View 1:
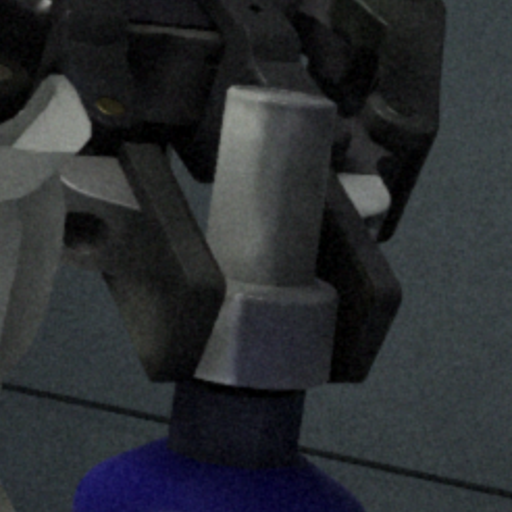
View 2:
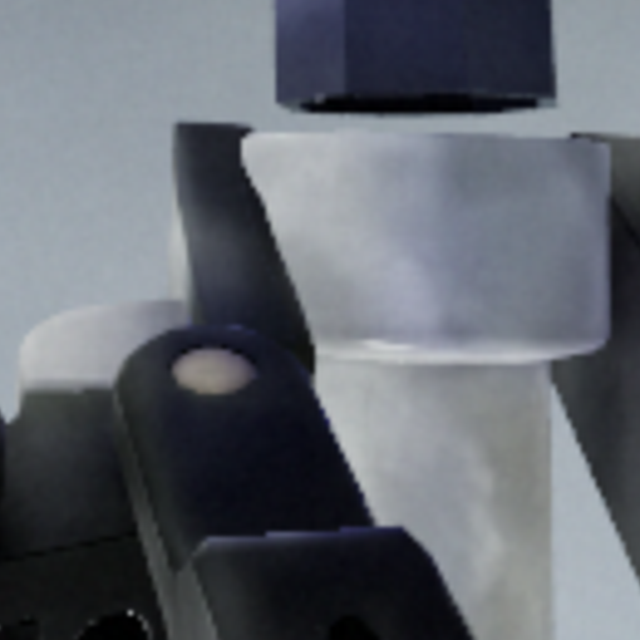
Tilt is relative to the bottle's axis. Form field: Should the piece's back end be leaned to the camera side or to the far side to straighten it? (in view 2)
The back end should be leaned 2° to the camera side.

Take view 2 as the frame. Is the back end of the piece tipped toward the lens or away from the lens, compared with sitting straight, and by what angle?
Away from the lens, 2°

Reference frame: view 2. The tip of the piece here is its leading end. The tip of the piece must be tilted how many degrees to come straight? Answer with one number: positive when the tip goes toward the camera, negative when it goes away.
-2°
